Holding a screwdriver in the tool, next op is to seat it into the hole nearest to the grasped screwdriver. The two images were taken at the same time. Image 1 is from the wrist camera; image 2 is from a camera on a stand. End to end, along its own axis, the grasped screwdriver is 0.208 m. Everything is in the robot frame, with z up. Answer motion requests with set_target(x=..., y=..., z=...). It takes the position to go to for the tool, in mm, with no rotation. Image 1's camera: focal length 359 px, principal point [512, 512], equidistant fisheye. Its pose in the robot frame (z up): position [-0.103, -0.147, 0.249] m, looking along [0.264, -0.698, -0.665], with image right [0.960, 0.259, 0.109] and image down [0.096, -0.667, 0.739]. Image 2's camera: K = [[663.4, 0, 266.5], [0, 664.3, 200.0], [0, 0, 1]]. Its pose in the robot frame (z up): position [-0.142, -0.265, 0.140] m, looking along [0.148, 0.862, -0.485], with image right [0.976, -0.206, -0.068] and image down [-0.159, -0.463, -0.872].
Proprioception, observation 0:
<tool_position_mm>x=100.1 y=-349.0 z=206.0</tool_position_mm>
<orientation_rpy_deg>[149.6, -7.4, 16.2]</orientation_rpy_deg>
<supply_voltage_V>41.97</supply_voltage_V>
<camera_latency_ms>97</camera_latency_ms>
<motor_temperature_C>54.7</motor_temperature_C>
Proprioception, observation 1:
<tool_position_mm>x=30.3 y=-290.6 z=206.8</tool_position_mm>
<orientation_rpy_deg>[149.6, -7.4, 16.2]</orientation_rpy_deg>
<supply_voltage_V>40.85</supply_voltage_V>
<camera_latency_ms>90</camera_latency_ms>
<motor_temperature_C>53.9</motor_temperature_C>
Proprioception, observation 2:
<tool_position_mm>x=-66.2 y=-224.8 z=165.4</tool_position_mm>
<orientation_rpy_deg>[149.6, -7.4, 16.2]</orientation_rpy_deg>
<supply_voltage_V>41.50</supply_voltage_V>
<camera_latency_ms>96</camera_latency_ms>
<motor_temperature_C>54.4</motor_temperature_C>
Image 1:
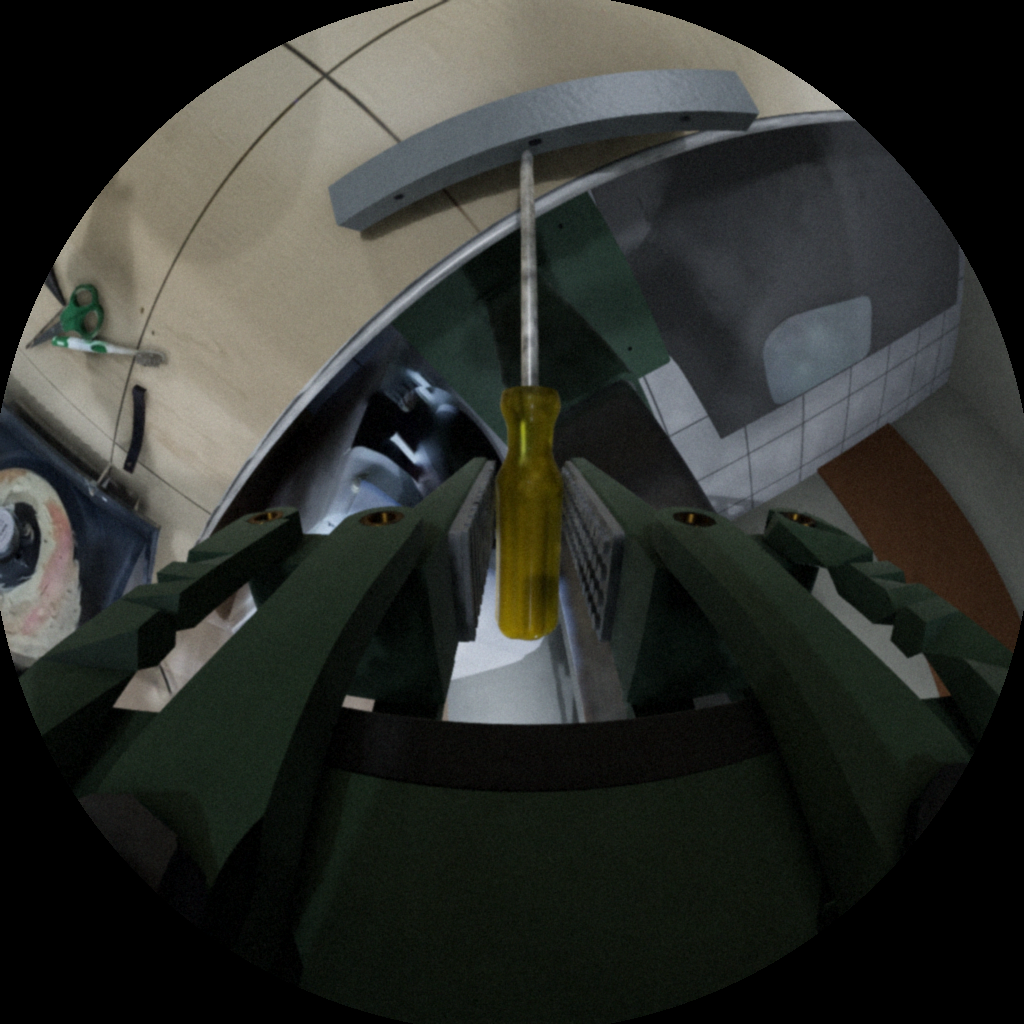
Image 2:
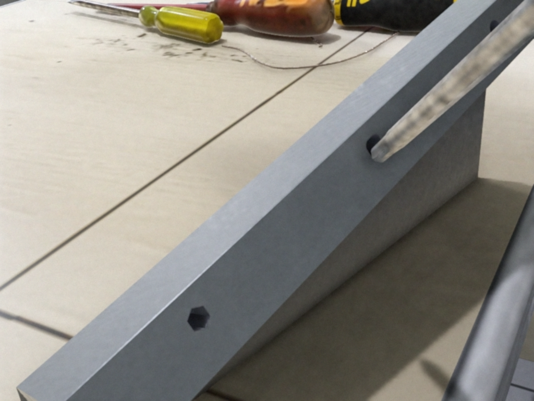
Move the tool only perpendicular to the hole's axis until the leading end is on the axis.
set_target(x=-62.8, y=-221.7, z=167.6)

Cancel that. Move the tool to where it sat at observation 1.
set_target(x=30.3, y=-290.6, z=206.8)
